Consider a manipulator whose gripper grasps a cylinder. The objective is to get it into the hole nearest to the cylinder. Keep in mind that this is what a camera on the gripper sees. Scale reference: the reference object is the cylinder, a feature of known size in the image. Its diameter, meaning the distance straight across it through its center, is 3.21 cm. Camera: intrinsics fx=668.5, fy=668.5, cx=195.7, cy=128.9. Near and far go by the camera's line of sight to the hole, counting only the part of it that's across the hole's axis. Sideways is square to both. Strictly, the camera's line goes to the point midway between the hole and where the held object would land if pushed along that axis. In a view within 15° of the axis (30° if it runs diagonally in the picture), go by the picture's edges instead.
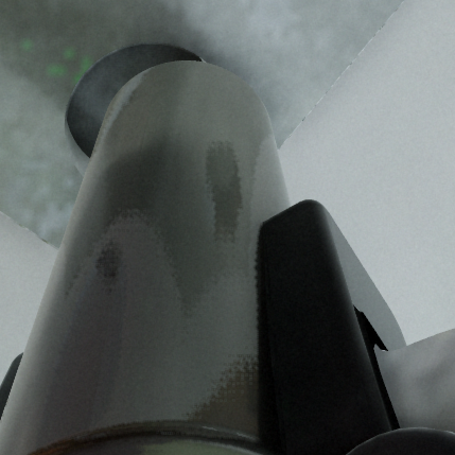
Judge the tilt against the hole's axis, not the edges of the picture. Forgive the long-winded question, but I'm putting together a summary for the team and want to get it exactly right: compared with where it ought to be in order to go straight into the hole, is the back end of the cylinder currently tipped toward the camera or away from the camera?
Away
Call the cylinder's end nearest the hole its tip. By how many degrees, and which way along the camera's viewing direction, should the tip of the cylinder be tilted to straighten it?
3° away from the camera
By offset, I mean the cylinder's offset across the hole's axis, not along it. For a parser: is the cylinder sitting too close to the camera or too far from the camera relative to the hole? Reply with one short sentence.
It is too far from the camera.
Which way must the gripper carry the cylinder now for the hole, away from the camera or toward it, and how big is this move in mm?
Toward the camera, 3.4 mm.
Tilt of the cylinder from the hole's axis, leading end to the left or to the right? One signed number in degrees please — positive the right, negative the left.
13
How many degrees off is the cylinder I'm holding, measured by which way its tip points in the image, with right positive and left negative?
13°
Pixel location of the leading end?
[187, 140]
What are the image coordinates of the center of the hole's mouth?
[150, 126]
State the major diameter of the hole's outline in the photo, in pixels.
169 px
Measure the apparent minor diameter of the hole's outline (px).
161 px
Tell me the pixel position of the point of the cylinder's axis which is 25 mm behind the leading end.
[183, 208]
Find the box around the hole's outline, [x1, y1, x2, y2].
[64, 42, 232, 205]
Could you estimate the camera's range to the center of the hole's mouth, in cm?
13.2 cm
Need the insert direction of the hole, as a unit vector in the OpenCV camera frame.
[-0.18, -0.27, 0.95]
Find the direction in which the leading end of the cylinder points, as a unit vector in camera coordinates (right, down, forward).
[0.01, -0.40, 0.91]
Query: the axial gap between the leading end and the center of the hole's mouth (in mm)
7.5 mm
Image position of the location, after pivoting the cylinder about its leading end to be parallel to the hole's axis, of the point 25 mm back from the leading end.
[214, 187]
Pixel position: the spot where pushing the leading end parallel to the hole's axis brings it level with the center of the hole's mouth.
[180, 129]
